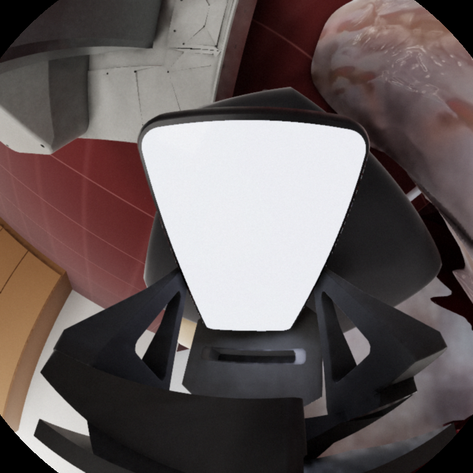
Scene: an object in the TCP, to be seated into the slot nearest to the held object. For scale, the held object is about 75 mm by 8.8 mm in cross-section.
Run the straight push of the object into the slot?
Not yet. Swing the object's rear end 17° left and 4° up in the image, pivoting on its leading end. Twist it 5° clockwise, as seen from its rear end. Move the object 2 mm left and 25 mm down in the image. Then slide it straight in.
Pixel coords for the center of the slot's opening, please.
[249, 356]
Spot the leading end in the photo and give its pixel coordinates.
[248, 327]
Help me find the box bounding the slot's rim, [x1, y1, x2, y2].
[208, 348, 295, 363]
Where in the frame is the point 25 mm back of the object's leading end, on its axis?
[249, 316]
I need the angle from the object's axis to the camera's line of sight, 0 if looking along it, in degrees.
19°
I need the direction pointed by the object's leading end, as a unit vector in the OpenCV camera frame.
[0.03, 0.71, 0.71]
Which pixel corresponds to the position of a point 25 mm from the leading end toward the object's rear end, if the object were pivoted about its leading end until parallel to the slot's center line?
[239, 315]
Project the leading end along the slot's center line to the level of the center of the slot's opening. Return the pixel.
[251, 330]
